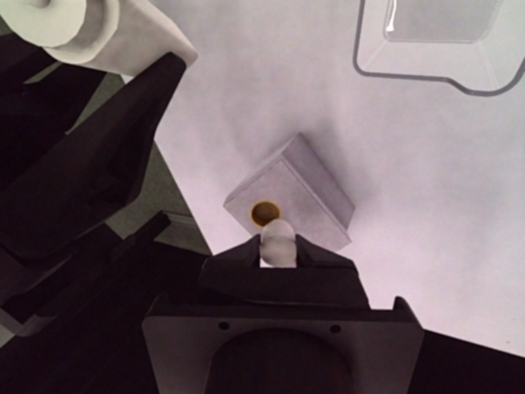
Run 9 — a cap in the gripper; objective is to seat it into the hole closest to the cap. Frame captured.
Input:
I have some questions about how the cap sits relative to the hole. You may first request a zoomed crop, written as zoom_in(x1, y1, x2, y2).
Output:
zoom_in(220, 170, 330, 280)
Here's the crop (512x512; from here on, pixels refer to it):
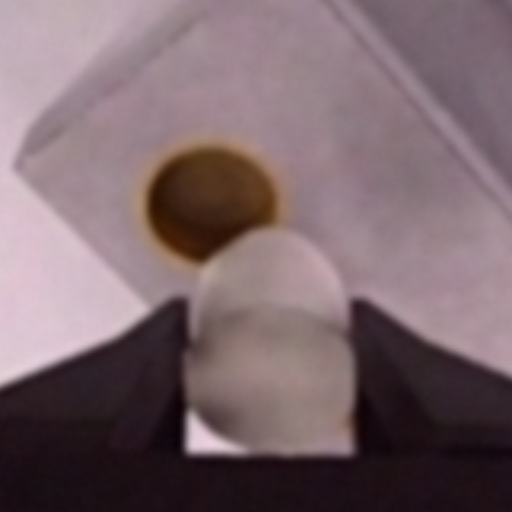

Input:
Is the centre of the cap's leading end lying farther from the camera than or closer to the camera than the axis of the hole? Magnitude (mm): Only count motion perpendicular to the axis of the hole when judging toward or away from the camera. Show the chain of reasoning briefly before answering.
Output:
Leading end at [270, 291], hole at [211, 207]
Gap along the axis ≈ 24.1 mm
Pushed straight in, it lands at [269, 224]
Its miss has a component of 14.3 px farther from the camera
Scale that way ≈ 4.75 px/mm
Offset = 14.3 / 4.75 = 3.0 mm
=> farther, 3.0 mm

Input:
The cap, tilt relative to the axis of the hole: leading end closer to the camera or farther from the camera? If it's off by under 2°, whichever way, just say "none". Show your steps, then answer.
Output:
If it were straight, the cap would be seen about 31° from end-on
It's seen about 31° from end-on
Its rear end leans 31 - 31 = 0°
=> none
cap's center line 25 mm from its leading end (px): [270, 376]
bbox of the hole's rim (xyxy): [145, 147, 277, 265]
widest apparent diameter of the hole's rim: 132 px
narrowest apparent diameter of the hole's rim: 118 px
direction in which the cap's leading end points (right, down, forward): [0.05, -0.39, 0.92]
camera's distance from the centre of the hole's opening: 23.4 cm
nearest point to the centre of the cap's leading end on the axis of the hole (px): [205, 273]
